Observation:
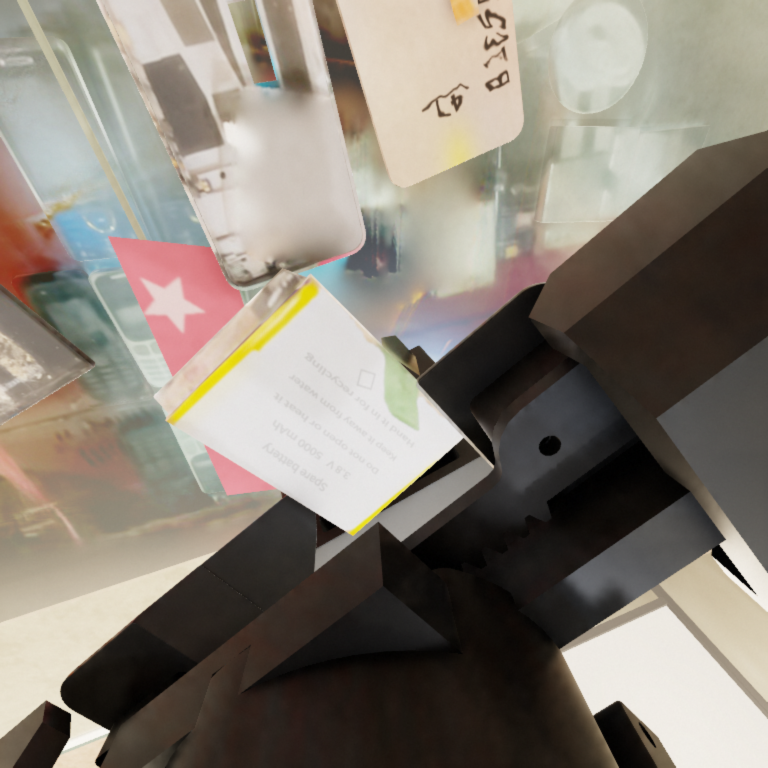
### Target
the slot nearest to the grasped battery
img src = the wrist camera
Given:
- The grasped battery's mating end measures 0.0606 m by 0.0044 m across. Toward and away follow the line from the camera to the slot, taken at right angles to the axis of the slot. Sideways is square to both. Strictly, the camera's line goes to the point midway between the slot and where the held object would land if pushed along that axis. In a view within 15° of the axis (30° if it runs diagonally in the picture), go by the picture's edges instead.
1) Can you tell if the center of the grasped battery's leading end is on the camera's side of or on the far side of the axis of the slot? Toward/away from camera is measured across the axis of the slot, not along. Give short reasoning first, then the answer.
Leading end at (408, 483), slot at (389, 487)
Gap along the axis ≈ 10.9 mm
Pushed straight in, it lands at (416, 499)
Its miss has a component of 24.1 px towards the camera
Scale that way ≈ 1.98 px/mm
Offset = 24.1 / 1.98 = 12.2 mm
Final answer: camera's side

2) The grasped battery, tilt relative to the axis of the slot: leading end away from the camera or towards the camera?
towards

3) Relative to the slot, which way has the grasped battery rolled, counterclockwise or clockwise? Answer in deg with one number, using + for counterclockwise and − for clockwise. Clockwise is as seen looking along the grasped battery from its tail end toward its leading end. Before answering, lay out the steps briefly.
Across its leading end, its midline runs from (353, 531) to (466, 434)
Matched to the slot, that would run from (354, 533) to (465, 433)
So it's rolled about 1° clockwise
Final answer: -1

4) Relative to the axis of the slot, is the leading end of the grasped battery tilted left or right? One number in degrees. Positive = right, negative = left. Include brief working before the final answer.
Leading end at (408, 483)
50 mm back along its center line: (316, 411)
If it were straight, that would be at (361, 392)
The difference has a component of 49.4 px left
At about 3.16 px/mm, that's 49.4 / 3.16 = 15.6 mm
Its tail end leans asin(15.6 / 50) = 18° that way, so its leading end points right
Final answer: 18
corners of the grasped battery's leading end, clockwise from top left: (352, 527), (463, 430), (468, 437), (354, 535)
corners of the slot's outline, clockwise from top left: (318, 517), (451, 443), (460, 456), (323, 533)
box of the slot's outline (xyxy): [318, 443, 460, 533]
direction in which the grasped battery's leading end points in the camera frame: [0.63, 0.59, 0.50]
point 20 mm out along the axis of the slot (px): (372, 458)
